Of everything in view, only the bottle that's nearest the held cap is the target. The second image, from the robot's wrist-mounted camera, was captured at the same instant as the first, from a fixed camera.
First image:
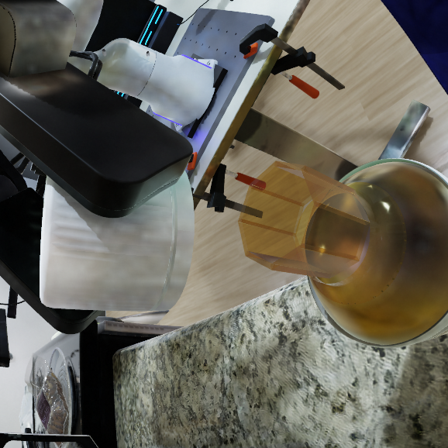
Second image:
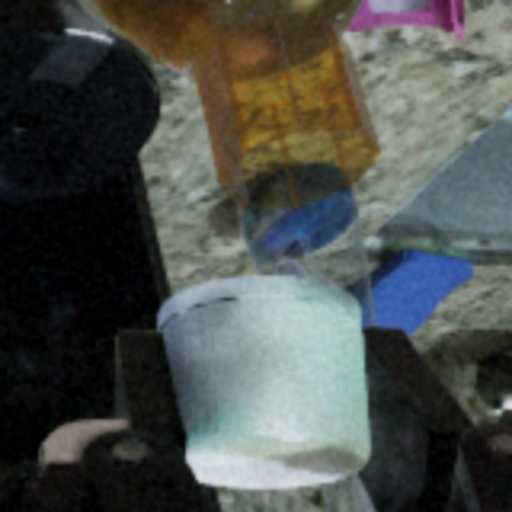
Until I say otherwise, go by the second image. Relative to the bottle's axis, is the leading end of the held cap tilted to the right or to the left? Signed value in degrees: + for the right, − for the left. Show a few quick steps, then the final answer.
Leading end at [257, 315]
20 mm back along its center line: [259, 436]
If it were straight, that would be at [282, 434]
The difference has a component of 22.8 px to the left
At about 6.68 px/mm, that's 22.8 / 6.68 = 3.4 mm
Its back end leans asin(3.4 / 20) = 10° that way, so its leading end points to the right
Answer: 10
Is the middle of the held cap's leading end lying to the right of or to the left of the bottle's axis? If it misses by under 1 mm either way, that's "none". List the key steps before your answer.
Leading end at [257, 315], bottle at [299, 169]
Gap along the axis ≈ 24.2 mm
Pushed straight on, it lands at [229, 185]
Its miss has a component of 72.0 px to the left
Scale that way ≈ 6.11 px/mm
Offset = 72.0 / 6.11 = 11.8 mm
Answer: Left
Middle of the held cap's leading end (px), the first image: [162, 234]
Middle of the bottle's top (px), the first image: [274, 213]
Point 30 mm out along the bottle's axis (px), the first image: [161, 178]
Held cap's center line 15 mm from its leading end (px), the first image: [91, 229]
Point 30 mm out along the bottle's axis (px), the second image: [340, 333]
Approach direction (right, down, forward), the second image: [-0.12, -0.91, 0.40]
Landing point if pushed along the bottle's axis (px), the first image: [250, 252]
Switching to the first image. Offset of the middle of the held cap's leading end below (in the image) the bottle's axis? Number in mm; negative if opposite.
10.7
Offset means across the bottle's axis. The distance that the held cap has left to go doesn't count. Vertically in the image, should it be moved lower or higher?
Higher
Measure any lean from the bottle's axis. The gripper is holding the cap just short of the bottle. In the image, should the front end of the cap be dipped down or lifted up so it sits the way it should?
down
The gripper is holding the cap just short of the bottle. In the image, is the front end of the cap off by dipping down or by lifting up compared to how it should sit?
up
